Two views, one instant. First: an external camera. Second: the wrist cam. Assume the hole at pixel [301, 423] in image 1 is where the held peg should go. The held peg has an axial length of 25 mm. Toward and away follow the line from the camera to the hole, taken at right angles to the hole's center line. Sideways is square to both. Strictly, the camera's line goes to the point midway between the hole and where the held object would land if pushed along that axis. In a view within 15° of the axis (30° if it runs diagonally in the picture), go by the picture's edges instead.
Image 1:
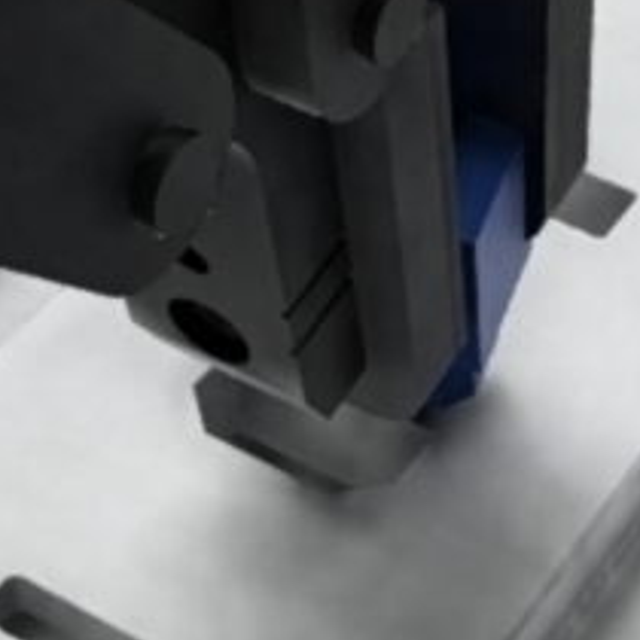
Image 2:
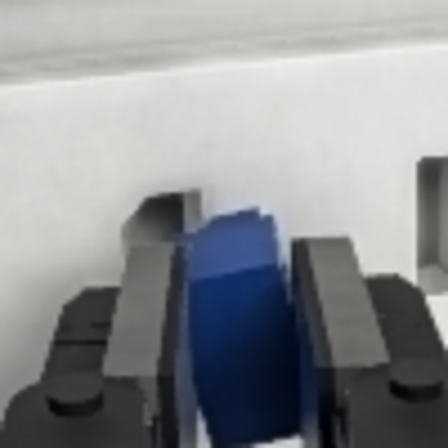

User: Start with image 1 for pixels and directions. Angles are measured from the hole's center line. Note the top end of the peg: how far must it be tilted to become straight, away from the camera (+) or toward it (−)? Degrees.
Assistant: 12°
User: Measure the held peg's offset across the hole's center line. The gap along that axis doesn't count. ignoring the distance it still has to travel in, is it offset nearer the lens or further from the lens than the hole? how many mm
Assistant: further from the lens, 7.4 mm
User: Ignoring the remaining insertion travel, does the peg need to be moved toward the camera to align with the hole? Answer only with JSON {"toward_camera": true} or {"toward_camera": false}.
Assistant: {"toward_camera": true}
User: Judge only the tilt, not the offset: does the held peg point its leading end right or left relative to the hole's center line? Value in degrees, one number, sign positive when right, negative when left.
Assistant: 7
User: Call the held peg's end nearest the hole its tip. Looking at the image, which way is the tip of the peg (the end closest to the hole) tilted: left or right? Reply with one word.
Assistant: right
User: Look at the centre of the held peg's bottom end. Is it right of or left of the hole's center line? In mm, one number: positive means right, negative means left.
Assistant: 6.3
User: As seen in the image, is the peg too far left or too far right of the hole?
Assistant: Too far right
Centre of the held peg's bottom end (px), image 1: x=385, y=350
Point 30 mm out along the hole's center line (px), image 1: x=316, y=115
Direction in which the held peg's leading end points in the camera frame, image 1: [0.07, 0.52, 0.85]
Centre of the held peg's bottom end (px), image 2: x=241, y=274
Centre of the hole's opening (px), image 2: x=163, y=265
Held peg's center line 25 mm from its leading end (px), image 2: x=245, y=359
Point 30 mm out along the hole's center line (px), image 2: x=220, y=367
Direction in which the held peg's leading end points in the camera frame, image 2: [-0.05, -0.27, 0.96]
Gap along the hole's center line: 1.5 mm
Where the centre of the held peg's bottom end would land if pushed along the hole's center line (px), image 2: x=238, y=270
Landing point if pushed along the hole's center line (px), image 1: x=384, y=363
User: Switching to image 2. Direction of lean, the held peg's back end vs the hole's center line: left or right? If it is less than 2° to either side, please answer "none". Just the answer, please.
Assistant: Left
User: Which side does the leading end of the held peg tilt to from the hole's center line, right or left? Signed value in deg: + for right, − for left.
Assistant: 12
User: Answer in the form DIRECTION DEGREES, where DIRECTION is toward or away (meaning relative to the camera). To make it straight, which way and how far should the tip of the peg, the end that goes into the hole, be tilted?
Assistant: toward 7
